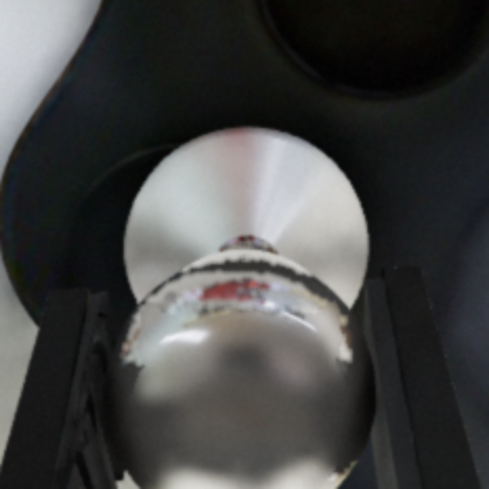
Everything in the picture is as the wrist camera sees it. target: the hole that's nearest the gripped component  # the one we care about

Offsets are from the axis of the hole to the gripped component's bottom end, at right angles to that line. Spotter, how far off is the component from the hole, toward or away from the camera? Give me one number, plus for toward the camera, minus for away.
+12.9 mm

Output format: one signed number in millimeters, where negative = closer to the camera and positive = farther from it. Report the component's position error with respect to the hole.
-12.9

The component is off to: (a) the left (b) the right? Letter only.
b

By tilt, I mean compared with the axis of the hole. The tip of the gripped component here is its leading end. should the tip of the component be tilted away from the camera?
yes

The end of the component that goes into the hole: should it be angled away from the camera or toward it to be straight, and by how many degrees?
Away from the camera, 4°

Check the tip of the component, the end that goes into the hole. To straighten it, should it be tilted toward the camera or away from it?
Away from it
